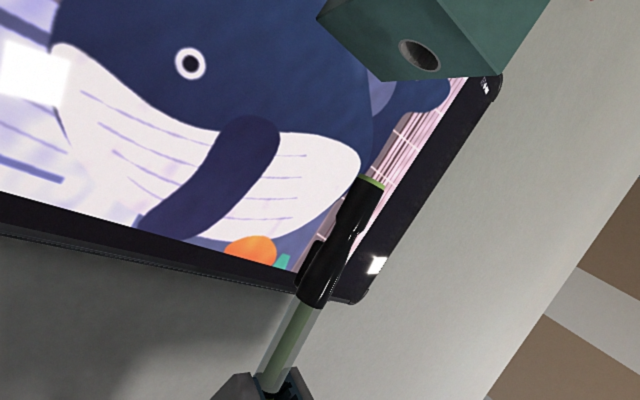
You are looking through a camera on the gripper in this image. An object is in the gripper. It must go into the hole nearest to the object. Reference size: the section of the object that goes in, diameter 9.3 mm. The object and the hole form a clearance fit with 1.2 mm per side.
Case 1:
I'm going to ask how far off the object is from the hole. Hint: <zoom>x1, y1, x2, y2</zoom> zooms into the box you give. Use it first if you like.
<zoom>250, 0, 550, 300</zoom>
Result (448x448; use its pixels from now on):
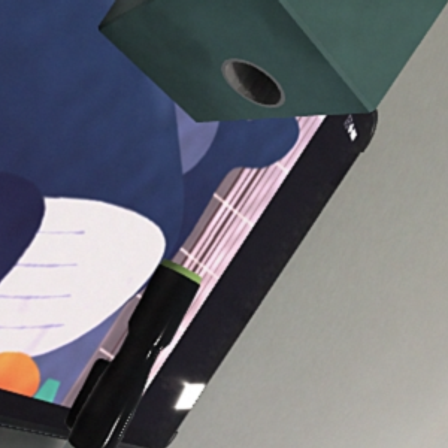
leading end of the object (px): (182,268)
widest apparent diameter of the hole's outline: 64 px
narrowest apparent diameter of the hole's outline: 30 px
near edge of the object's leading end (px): (184,267)
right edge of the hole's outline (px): (279,101)
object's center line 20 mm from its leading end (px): (135,358)
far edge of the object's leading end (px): (180,269)
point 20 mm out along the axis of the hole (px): (191,175)
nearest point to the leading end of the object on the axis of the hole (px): (147,241)
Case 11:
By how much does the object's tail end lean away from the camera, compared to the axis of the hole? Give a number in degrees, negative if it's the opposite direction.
1
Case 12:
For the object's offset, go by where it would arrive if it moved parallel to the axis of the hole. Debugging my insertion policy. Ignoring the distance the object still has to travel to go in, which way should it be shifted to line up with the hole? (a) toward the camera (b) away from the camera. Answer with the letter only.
a
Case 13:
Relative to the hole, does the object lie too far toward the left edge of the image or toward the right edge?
It lies too far toward the right edge.
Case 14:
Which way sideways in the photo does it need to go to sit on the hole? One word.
left
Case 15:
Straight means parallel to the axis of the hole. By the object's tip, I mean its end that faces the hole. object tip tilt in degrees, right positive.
-6
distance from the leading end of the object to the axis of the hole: 10.5 mm
